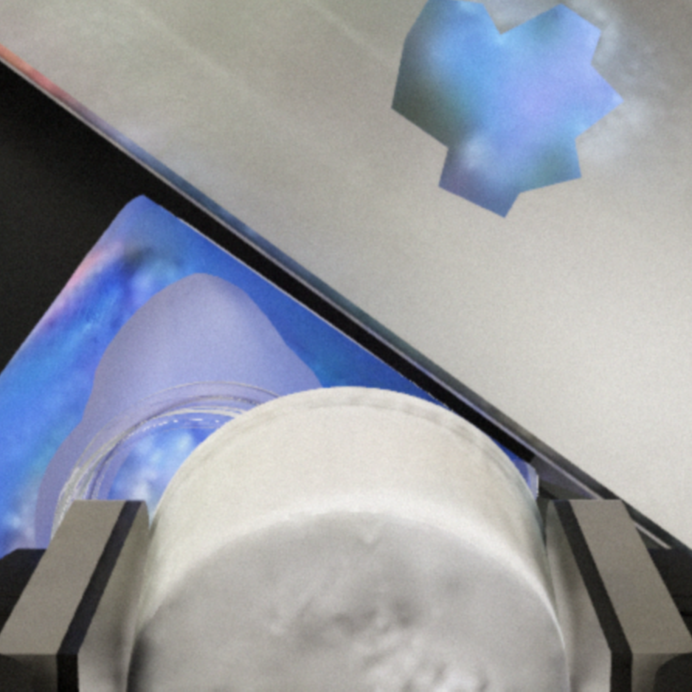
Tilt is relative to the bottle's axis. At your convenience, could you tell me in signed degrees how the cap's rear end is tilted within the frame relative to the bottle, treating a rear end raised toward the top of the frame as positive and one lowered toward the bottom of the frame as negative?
-24°
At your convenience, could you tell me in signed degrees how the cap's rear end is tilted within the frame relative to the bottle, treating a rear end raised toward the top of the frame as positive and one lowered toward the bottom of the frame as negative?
-24°
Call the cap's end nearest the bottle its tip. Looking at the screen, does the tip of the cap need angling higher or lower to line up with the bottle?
Lower
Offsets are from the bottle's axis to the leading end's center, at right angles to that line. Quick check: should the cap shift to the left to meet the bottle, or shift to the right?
It should shift to the left.
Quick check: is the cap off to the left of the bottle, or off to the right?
It's off to the right.
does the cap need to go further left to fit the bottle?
yes
